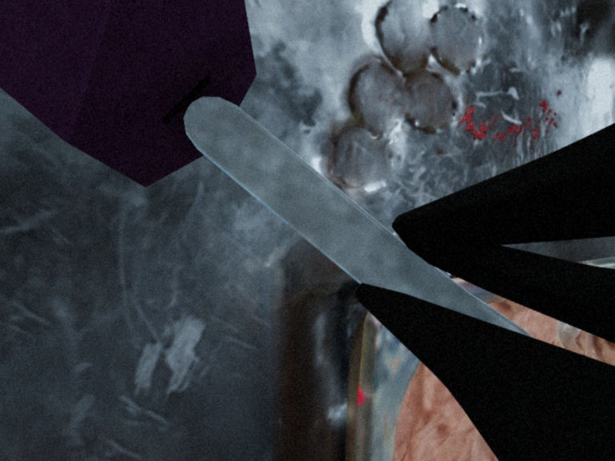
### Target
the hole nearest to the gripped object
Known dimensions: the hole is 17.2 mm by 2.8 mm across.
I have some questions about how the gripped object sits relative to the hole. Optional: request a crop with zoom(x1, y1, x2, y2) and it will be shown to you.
zoom(130, 20, 360, 250)
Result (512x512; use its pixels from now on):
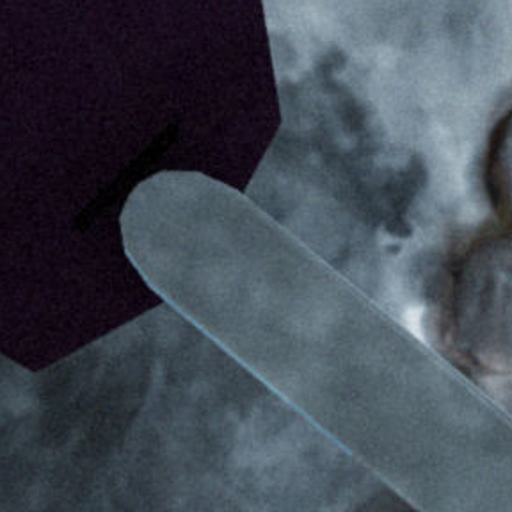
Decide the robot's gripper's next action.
Roll the gripped object 5° clockwise, as seen from its rear end. Shift the gripped object 0.6 mm toward the top of the picture and 2.1 mm toward the viewer. Then slide it straight in.
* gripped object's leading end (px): (136, 191)
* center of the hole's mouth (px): (127, 177)
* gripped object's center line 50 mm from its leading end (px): (462, 460)
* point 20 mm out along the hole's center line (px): (260, 285)
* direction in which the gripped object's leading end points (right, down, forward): [-0.77, -0.64, 0.05]
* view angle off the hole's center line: 55°
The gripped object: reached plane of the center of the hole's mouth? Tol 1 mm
yes
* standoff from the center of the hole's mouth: 0.4 mm
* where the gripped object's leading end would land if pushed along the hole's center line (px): (134, 189)
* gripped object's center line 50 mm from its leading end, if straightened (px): (464, 458)
